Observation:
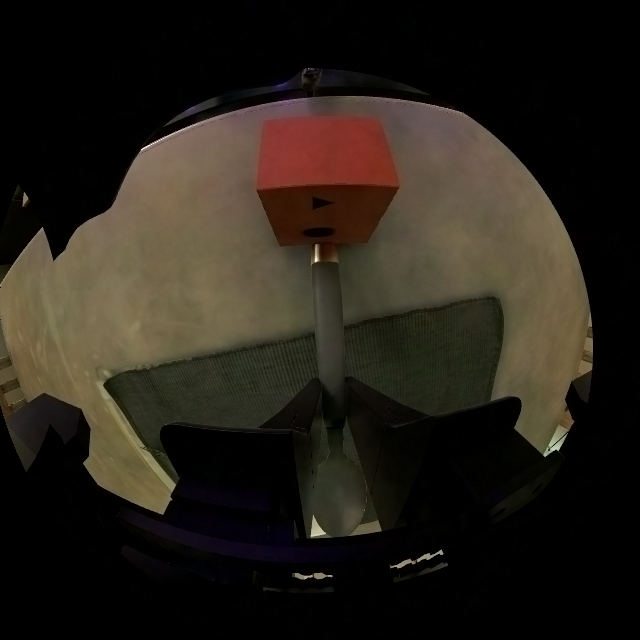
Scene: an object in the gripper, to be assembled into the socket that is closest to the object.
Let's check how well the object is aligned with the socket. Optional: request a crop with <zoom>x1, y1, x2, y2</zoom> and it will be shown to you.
<zoom>260, 180, 420, 340</zoom>
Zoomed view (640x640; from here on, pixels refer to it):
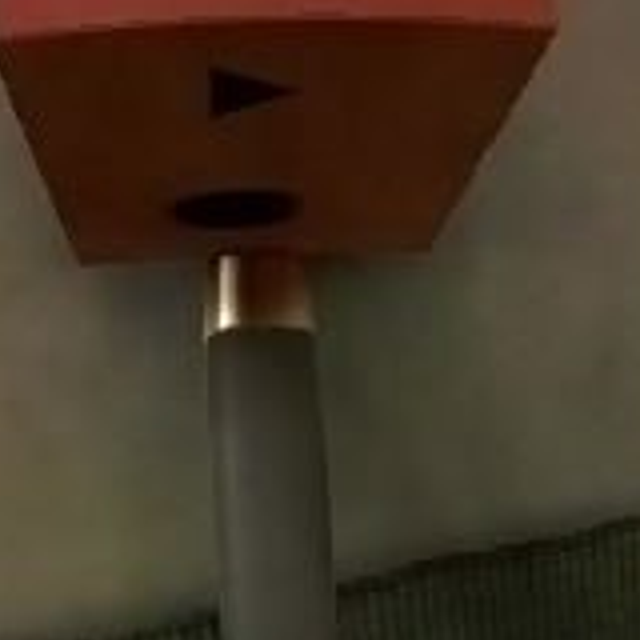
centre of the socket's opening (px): [235, 210]
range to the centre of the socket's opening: 12.8 cm
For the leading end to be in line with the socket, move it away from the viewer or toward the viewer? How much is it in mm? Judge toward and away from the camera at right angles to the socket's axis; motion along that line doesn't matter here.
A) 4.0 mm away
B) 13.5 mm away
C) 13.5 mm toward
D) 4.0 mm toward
D
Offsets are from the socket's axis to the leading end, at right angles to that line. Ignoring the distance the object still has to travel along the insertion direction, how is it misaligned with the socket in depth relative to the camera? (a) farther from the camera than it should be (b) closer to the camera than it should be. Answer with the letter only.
a
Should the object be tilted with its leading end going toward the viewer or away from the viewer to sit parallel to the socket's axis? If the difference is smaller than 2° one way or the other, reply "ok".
toward
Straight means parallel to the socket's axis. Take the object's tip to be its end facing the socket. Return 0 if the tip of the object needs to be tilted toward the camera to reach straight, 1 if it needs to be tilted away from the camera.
0
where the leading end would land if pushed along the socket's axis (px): [251, 220]
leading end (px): [254, 261]
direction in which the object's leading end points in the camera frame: [-0.05, -0.98, 0.20]
